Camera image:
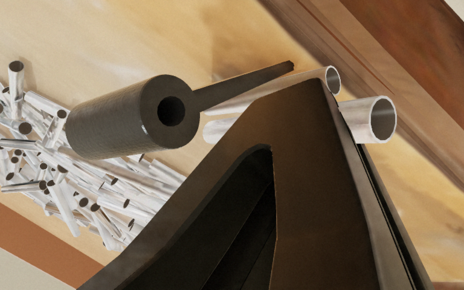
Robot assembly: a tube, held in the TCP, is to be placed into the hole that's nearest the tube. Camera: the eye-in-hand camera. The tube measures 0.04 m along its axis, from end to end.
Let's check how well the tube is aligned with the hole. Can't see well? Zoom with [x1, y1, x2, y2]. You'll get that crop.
[140, 70, 280, 210]
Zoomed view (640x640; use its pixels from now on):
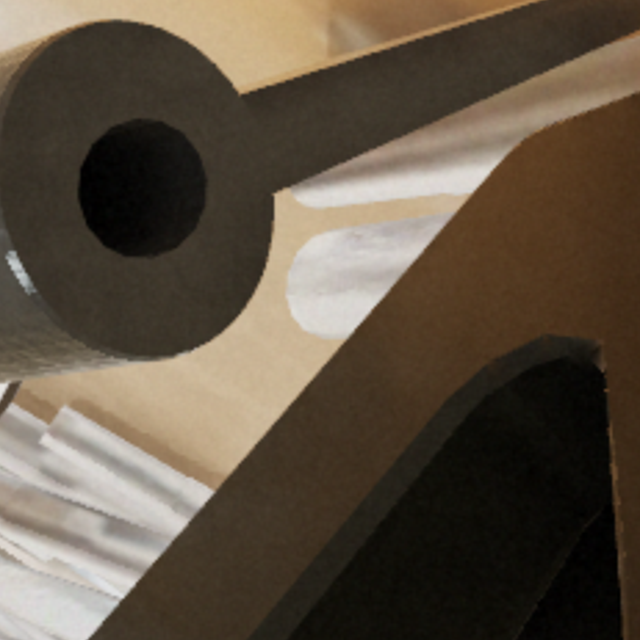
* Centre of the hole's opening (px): [144, 188]
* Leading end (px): [335, 283]
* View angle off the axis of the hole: 38°
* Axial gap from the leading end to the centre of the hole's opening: 12.8 mm

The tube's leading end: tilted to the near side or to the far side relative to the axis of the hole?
Far side

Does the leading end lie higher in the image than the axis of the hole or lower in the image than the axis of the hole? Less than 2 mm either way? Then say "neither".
Lower
